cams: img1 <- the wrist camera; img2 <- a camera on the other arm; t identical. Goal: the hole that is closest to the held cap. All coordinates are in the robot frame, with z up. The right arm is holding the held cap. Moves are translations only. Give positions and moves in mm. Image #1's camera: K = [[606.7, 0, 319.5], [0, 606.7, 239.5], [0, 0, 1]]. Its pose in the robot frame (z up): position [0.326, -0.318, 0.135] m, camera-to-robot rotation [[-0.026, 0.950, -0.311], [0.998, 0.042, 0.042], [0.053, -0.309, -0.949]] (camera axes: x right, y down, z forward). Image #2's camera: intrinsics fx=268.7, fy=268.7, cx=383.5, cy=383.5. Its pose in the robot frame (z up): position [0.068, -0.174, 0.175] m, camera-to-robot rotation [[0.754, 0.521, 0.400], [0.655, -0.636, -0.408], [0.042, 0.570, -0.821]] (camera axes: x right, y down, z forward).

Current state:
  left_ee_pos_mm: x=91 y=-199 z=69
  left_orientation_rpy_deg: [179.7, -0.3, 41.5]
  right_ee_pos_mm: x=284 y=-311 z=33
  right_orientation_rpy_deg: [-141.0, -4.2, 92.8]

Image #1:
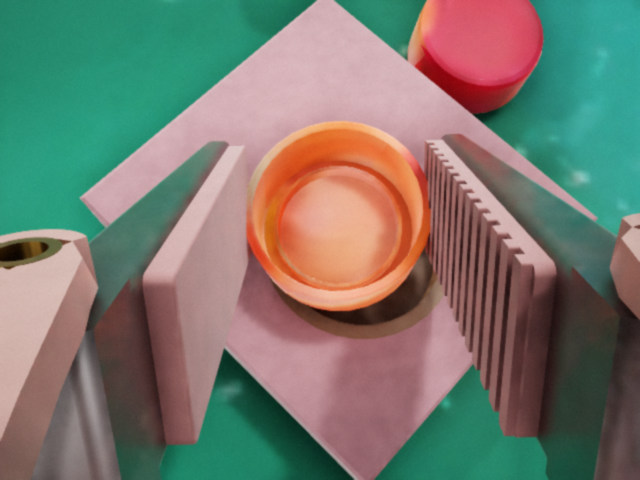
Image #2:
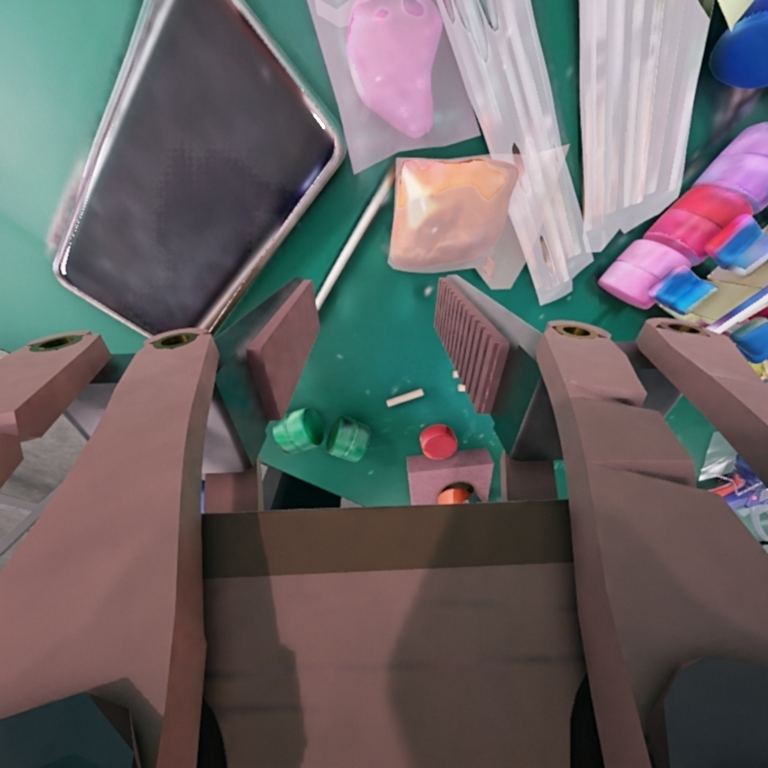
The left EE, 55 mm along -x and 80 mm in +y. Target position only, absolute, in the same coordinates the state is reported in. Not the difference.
x=36 y=-119 z=69
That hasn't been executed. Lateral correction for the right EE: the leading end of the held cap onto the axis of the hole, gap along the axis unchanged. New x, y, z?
x=285 y=-306 z=33
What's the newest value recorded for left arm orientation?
[179.7, -0.3, 41.5]
